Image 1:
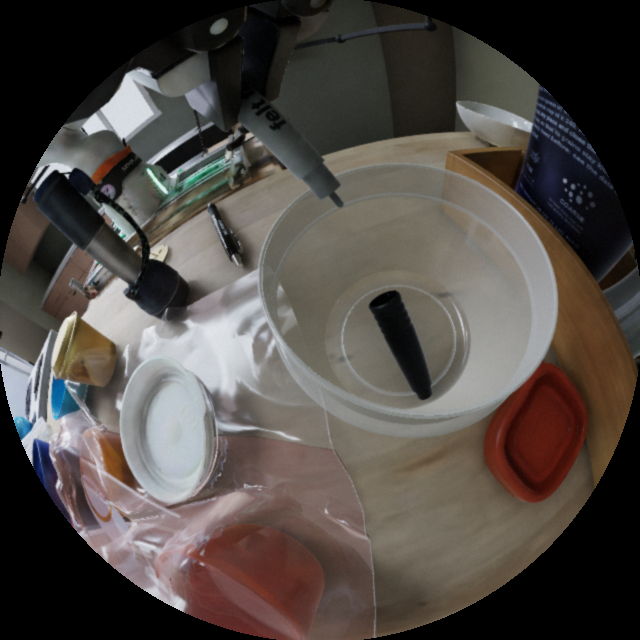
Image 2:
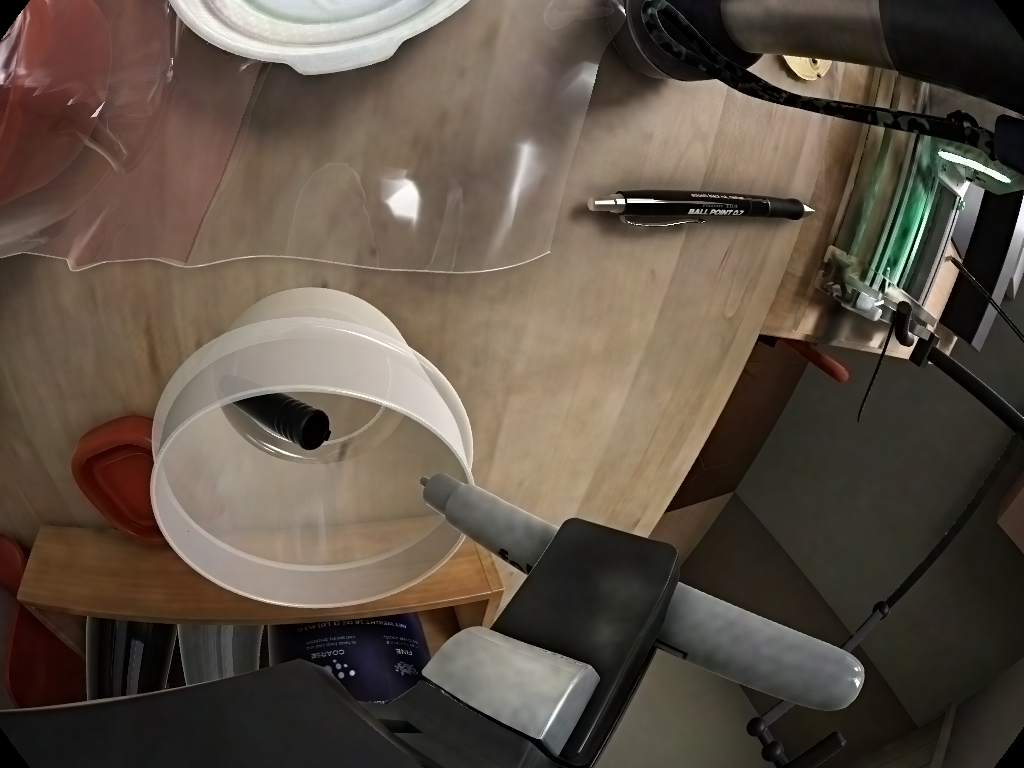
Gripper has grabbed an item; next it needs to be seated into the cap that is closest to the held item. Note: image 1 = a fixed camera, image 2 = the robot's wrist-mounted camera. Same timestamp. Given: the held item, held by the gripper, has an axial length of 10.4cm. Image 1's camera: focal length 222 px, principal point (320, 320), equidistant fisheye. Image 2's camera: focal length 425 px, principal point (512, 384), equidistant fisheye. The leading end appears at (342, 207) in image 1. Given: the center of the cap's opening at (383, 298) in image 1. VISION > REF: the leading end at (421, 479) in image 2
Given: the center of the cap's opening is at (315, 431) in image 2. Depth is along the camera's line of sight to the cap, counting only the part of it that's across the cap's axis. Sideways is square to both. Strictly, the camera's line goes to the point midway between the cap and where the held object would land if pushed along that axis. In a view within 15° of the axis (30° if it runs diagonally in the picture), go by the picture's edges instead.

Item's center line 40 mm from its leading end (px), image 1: (265, 121)
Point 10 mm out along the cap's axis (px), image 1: (370, 274)
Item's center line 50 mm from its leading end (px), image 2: (580, 571)
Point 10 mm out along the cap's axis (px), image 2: (339, 442)
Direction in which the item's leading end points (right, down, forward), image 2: [-0.72, -0.20, 0.67]
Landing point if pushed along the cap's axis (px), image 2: (325, 435)
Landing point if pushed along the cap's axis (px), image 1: (388, 291)
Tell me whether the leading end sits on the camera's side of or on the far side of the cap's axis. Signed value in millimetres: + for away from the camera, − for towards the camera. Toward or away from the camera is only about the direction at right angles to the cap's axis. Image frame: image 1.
4.3
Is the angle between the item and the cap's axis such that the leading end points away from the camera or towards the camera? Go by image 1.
Away
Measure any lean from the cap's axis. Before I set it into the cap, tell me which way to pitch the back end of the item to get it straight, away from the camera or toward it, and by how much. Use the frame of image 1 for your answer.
Away from the camera by 22°
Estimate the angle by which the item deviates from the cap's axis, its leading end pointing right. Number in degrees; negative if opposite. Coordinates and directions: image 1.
7
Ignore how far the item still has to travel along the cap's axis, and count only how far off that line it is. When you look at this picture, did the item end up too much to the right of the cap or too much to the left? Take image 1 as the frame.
right
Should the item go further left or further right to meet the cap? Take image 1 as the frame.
left
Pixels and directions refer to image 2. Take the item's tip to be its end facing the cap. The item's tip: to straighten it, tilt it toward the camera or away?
Toward, by 22°.
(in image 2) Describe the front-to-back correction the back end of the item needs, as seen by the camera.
Leaning away from the camera
